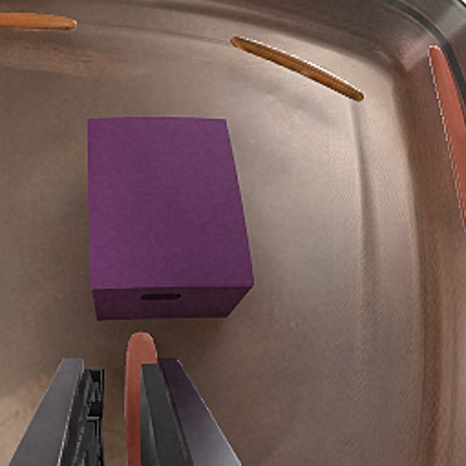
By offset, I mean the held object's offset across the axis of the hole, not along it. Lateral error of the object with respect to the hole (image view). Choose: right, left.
Left
